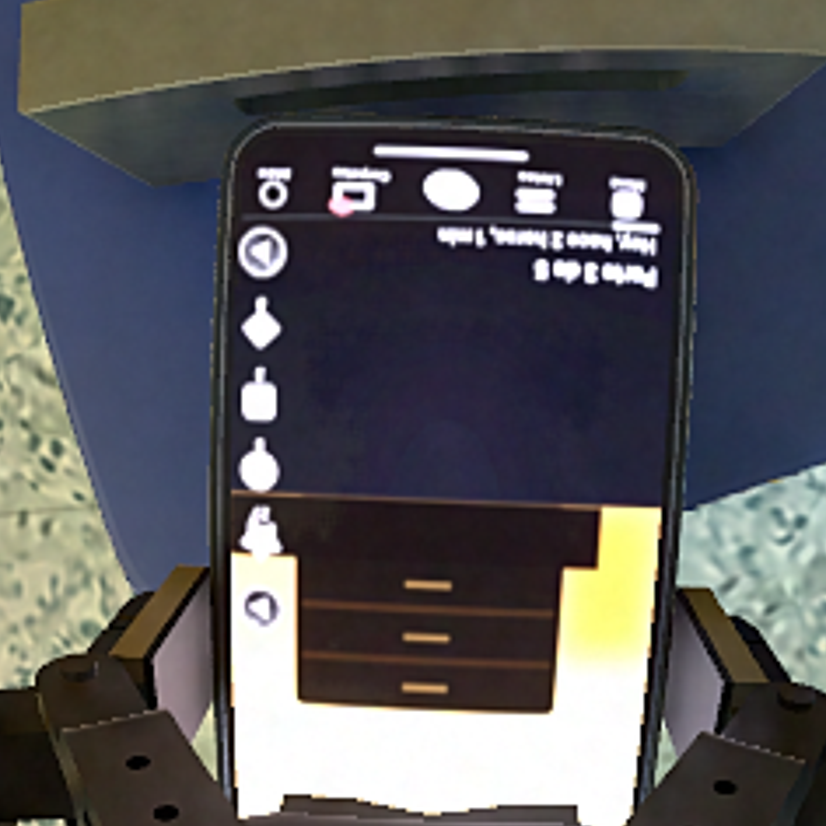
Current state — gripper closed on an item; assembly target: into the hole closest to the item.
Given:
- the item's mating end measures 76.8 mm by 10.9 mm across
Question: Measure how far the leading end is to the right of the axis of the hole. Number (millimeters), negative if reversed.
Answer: -0.3

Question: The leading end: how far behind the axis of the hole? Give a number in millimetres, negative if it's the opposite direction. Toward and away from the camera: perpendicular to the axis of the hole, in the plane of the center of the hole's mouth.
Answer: -5.6

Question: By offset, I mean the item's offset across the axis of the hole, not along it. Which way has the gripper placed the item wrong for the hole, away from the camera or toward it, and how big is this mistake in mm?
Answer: Toward the camera, 5.6 mm.
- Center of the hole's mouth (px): (461, 86)
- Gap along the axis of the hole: 7.7 mm
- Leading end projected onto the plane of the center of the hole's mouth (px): (459, 76)
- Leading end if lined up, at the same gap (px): (465, 129)
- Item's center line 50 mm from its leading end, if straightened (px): (484, 426)
